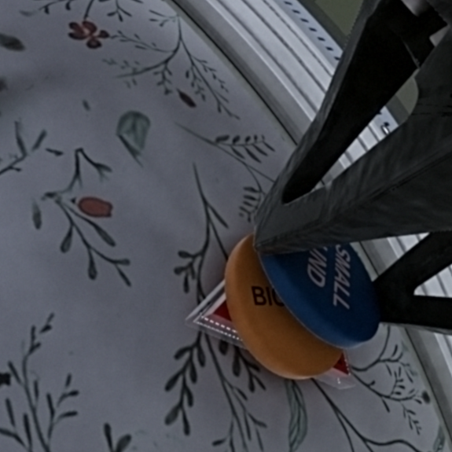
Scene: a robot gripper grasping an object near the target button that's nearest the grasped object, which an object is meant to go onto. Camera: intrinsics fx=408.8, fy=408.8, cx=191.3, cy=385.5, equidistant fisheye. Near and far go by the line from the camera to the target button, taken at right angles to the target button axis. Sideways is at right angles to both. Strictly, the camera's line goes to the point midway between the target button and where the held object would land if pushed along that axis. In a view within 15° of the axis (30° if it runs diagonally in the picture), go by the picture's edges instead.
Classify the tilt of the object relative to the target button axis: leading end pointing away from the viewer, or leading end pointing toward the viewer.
Toward

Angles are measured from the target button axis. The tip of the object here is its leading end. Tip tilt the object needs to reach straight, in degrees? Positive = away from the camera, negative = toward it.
+8°

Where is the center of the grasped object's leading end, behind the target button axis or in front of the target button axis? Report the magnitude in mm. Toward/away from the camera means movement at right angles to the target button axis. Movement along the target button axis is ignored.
Behind, 3.5 mm

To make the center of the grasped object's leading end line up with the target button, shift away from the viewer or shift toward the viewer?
Toward

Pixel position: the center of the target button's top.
(299, 297)

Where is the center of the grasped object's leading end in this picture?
(316, 275)

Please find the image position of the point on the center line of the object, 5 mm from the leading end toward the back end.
(328, 266)

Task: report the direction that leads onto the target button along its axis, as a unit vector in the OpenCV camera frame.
[-0.50, 0.14, 0.85]

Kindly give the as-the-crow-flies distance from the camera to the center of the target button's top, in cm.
12.8 cm

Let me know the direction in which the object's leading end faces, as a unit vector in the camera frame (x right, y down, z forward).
[-0.53, 0.34, 0.78]

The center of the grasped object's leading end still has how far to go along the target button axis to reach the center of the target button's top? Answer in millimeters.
7.2 mm

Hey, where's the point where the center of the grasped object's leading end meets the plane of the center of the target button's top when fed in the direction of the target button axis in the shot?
(300, 283)

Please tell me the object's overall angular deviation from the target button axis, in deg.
12 deg
